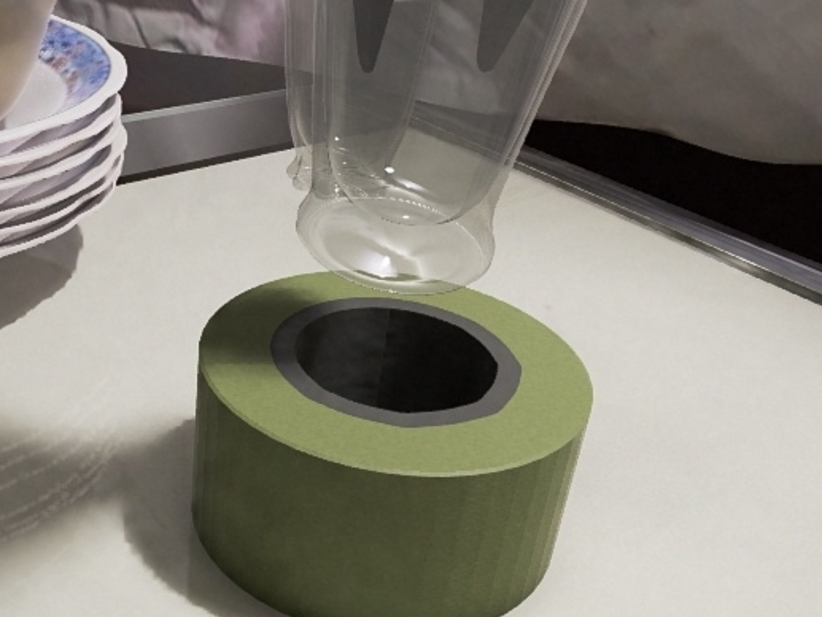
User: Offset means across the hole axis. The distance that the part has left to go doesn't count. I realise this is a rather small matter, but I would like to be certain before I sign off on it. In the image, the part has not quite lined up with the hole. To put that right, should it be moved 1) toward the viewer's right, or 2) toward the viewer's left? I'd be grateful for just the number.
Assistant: 1
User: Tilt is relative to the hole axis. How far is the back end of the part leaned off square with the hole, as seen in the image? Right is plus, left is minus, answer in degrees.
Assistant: 3°
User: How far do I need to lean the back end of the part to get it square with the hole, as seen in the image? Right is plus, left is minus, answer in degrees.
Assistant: -3°
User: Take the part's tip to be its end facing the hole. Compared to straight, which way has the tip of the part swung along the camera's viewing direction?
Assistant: Away from the camera
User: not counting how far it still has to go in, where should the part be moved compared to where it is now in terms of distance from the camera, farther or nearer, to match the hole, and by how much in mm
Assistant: nearer, 10.1 mm
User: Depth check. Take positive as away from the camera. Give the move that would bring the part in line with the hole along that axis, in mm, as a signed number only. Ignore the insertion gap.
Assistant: -10.1
